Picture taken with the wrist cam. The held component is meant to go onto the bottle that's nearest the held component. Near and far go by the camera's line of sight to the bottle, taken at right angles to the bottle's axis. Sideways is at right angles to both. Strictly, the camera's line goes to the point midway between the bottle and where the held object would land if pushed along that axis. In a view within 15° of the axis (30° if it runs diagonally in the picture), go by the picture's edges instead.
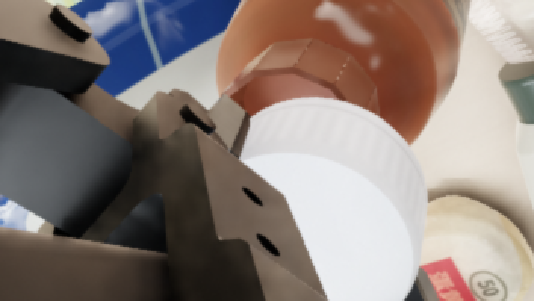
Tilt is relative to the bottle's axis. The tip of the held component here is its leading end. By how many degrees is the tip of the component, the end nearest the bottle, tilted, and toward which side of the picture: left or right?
2° to the left
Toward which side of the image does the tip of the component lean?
Left
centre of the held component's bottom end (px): x=322, y=191
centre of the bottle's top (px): x=287, y=143
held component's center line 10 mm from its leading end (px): x=311, y=219
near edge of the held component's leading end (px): x=368, y=107
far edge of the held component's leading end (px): x=282, y=264
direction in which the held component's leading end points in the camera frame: [0.21, -0.49, 0.84]
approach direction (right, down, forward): [0.25, -0.49, 0.83]
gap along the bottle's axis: 15.5 mm
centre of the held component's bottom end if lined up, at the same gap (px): x=266, y=178
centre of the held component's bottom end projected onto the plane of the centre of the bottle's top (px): x=339, y=154
